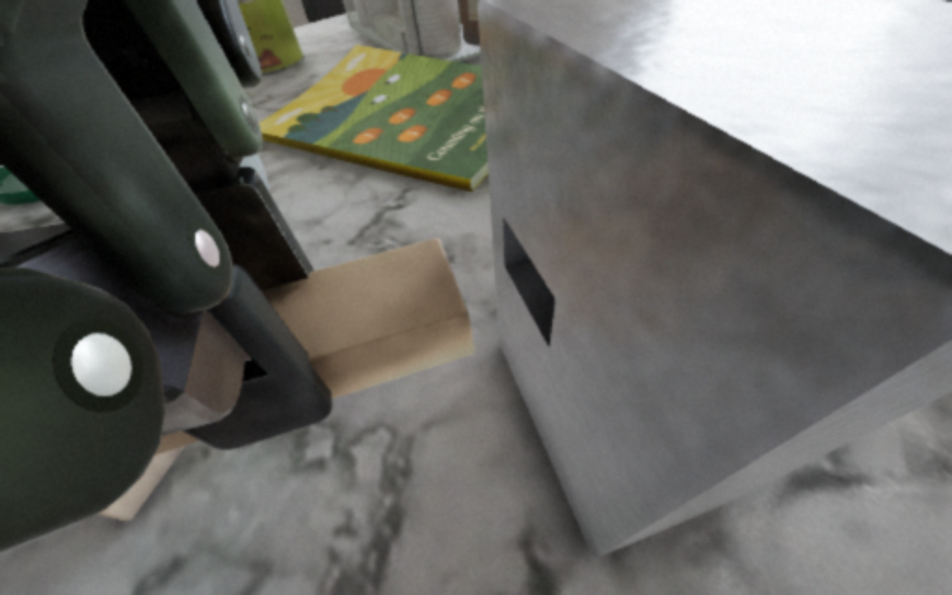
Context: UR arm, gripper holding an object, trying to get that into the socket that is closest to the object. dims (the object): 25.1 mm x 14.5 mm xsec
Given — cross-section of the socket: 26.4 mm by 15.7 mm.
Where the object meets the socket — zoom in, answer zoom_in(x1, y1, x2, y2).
zoom_in(280, 120, 650, 490)
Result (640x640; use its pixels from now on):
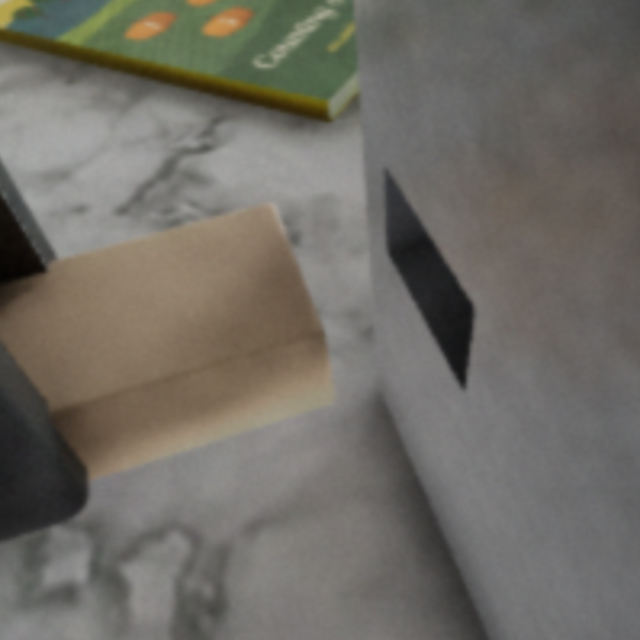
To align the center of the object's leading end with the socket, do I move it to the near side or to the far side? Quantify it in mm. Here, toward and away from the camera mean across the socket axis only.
6.4 mm to the near side
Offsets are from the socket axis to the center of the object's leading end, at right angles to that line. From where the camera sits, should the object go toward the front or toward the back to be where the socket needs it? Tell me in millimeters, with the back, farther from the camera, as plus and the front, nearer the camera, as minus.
-6.4 mm
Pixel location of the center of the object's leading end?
(305, 298)
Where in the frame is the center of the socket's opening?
(422, 274)
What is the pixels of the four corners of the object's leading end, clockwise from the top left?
(273, 198), (326, 333), (338, 404), (289, 272)
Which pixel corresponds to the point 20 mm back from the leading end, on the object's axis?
(153, 342)
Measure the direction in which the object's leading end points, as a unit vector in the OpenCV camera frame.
[0.95, -0.28, 0.13]
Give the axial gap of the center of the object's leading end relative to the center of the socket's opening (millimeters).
14.3
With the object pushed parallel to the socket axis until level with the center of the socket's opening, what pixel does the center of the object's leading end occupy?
(407, 268)
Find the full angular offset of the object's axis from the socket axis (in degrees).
0
